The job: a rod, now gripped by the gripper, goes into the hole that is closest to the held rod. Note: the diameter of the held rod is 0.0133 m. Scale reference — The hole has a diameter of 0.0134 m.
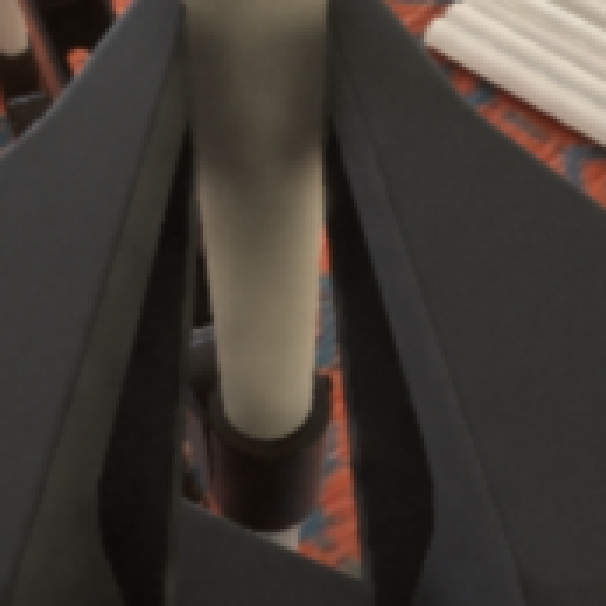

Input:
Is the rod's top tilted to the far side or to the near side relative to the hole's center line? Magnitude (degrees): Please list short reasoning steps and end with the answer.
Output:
Lower end at [267, 400]
50 mm back along its center line: [263, 261]
If it were straight, that would be at [271, 220]
The difference has a component of 39.1 px to the near side
At about 6.5 px/mm, that's 39.1 / 6.5 = 6.0 mm
Its top leans asin(6.0 / 50) = 7° that way, so its lower end points to the far side
So: Near side, 7°
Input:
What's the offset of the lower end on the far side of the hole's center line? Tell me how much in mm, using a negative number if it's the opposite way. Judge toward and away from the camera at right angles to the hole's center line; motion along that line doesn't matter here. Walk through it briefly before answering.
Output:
Lower end at [267, 400], hole at [269, 406]
Gap along the axis ≈ 1.7 mm
Pushed straight in, it lands at [267, 405]
Its miss has a component of 0.5 px to the far side
Scale that way ≈ 5.38 px/mm
Offset = 0.5 / 5.38 = 0.1 mm
So: 0.1
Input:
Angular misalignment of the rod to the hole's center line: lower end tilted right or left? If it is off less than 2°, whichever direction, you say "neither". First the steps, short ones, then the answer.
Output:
Lower end at [267, 400]
50 mm back along its center line: [263, 261]
If it were straight, that would be at [271, 220]
The difference has a component of 6.5 px left
At about 8.32 px/mm, that's 6.5 / 8.32 = 0.8 mm
Its top leans asin(0.8 / 50) = 1° that way, so its lower end points right
So: neither
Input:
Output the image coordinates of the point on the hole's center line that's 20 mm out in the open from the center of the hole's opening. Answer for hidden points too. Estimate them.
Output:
[271, 345]
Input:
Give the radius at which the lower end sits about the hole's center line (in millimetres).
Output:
0.4 mm
